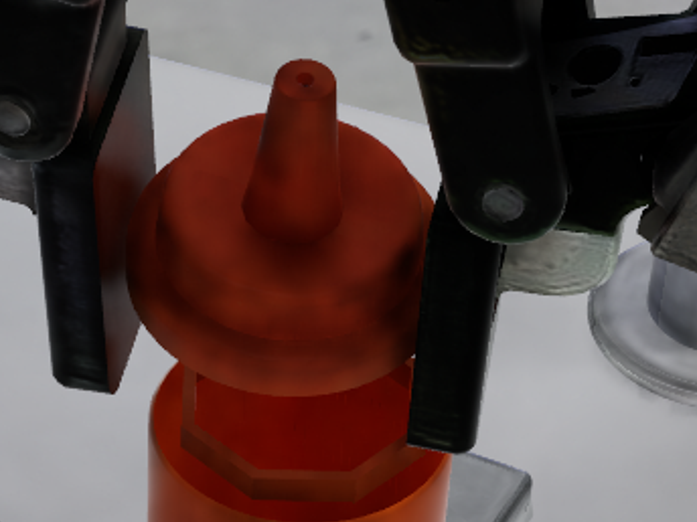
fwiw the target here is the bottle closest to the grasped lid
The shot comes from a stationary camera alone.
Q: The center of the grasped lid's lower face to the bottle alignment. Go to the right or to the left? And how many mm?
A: 2.2 mm right

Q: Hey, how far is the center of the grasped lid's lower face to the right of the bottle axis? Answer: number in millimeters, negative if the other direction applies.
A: -2.2

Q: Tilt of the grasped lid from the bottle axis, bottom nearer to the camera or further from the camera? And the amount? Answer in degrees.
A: 9.4° further

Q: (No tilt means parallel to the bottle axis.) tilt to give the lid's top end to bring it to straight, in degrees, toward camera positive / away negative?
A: -9.4°
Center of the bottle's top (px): [304, 394]
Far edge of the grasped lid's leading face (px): [293, 156]
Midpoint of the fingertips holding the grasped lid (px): [283, 365]
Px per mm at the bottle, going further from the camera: 5.9
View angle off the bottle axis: 46.6°
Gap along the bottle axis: 18.1 mm
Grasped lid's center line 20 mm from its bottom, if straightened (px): [293, 131]
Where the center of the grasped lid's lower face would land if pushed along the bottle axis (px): [284, 393]
